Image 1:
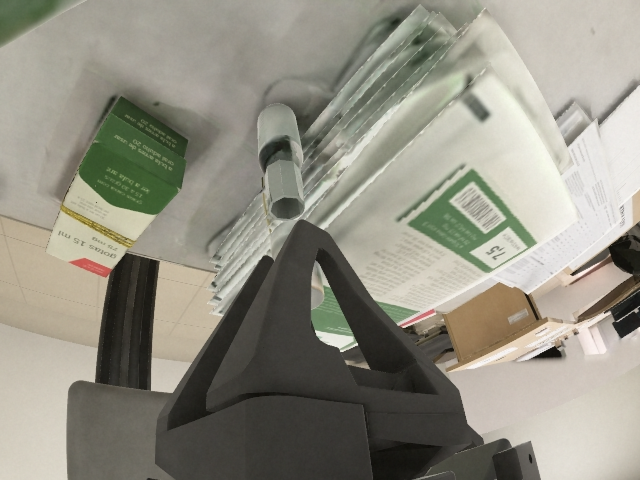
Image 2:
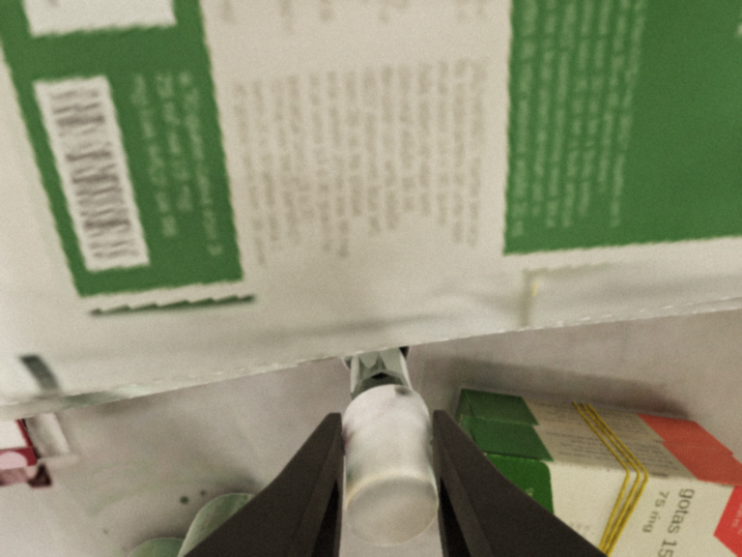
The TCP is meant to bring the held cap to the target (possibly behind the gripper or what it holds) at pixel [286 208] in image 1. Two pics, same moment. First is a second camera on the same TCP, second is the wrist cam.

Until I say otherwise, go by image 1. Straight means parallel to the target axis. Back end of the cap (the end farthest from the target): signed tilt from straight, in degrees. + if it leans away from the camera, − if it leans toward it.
-2.4°
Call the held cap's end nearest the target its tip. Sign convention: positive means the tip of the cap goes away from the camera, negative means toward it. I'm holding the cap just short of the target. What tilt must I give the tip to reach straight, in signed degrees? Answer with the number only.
-2.4
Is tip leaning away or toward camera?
away
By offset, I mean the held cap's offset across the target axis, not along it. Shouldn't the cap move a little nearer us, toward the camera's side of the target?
Yes
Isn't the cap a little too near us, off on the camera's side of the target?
No
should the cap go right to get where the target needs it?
no
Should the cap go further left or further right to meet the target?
left
